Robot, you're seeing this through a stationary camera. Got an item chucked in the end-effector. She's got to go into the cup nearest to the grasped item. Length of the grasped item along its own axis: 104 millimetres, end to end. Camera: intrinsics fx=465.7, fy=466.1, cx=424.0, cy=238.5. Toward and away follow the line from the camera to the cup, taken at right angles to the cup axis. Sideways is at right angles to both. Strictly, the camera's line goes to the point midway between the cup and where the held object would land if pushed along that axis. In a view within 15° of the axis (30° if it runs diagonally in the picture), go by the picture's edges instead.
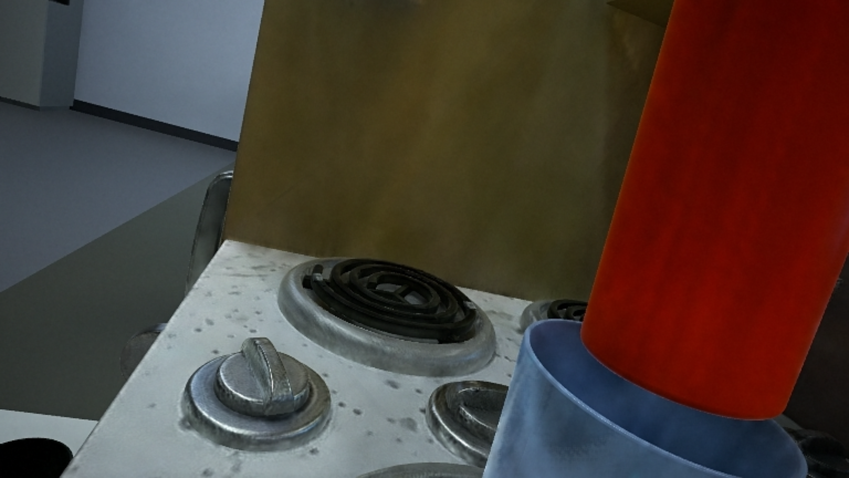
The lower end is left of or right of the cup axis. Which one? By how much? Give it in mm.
right, 1.9 mm
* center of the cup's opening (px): (650, 384)
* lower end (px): (671, 369)
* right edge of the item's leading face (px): (781, 412)
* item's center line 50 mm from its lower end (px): (766, 86)
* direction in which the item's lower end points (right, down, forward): [-0.20, 0.96, 0.20]
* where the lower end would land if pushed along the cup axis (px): (662, 388)
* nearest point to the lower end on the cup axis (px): (659, 364)
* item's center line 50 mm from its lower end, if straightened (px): (798, 90)
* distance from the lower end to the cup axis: 2.1 mm
